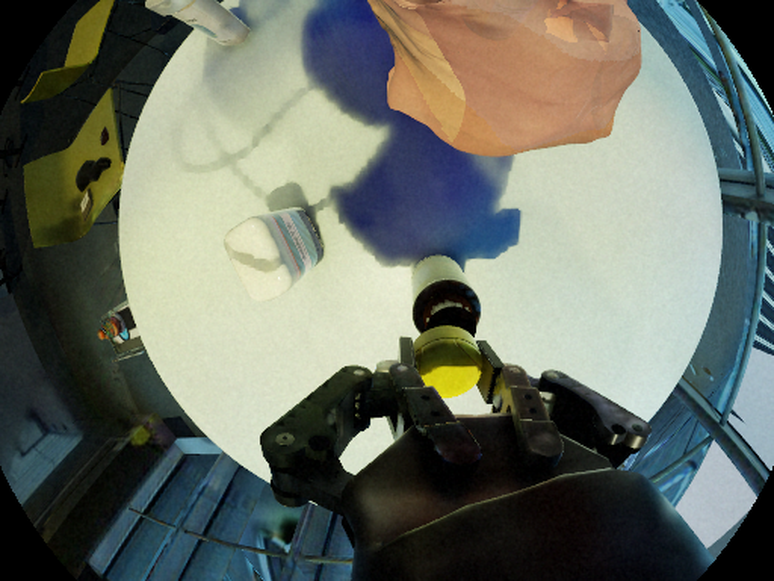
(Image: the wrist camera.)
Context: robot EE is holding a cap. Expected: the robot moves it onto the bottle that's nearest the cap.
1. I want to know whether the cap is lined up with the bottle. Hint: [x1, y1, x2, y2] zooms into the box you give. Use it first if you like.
[370, 270, 530, 430]
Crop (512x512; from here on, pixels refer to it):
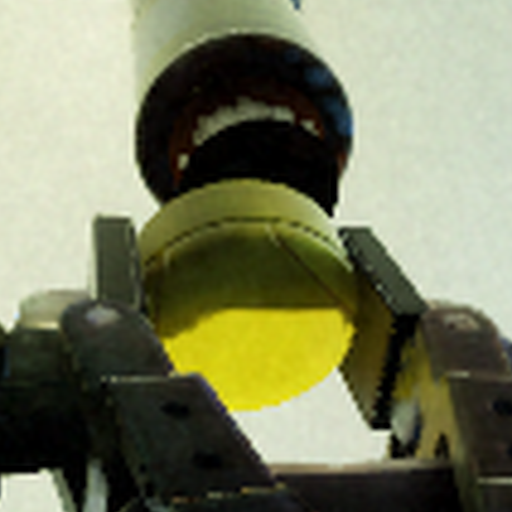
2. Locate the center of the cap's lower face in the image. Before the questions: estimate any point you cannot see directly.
[234, 272]
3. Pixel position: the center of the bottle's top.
[259, 193]
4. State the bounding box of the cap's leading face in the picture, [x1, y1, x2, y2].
[124, 180, 341, 351]
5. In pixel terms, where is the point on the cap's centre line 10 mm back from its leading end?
[240, 308]
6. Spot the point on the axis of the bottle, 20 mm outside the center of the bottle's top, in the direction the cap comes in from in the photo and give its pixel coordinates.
[274, 245]
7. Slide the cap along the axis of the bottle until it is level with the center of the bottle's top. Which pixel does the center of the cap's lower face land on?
[224, 219]
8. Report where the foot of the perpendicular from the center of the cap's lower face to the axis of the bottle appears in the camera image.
[273, 244]
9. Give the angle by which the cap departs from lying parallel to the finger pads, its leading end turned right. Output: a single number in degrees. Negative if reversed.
+1
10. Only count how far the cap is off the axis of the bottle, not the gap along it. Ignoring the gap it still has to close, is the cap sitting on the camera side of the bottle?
No
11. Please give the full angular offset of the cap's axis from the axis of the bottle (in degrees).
7 degrees
